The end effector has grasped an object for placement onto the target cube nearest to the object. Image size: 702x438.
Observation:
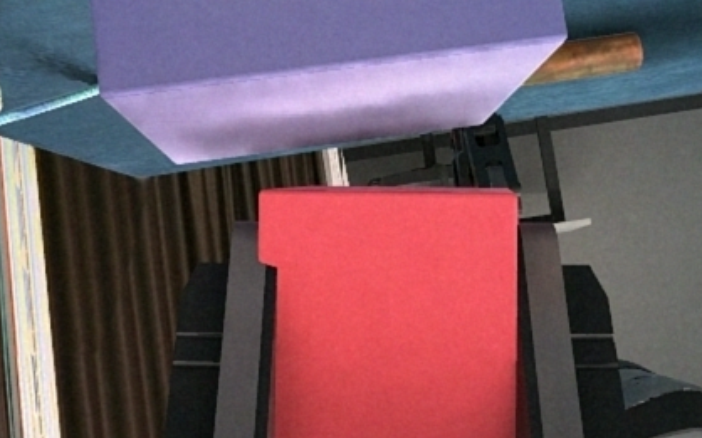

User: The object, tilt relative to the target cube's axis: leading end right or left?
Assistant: right
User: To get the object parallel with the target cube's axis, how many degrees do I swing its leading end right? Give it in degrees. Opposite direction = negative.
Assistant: -9
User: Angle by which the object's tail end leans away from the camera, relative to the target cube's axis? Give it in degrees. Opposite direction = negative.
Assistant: 7
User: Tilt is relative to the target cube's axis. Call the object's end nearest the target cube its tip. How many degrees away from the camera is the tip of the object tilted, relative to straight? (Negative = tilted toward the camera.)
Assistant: -7°
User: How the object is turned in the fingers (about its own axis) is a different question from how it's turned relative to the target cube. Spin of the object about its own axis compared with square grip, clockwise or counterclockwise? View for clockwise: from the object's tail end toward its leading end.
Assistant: counterclockwise
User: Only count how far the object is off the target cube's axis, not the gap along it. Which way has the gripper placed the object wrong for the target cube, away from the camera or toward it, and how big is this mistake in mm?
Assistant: Away from the camera, 20 mm.
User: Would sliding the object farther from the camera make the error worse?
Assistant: Yes
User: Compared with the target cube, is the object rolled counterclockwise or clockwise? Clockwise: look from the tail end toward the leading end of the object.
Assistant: counterclockwise
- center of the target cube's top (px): (333, 114)
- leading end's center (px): (397, 188)
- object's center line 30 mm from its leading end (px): (395, 383)
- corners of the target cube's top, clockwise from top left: (96, 98), (572, 39), (484, 125), (173, 165)
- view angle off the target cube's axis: 79°
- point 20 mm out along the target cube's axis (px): (354, 264)
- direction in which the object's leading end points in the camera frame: [0.01, -1.00, 0.00]
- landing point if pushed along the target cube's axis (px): (389, 131)
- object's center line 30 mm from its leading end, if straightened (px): (426, 386)
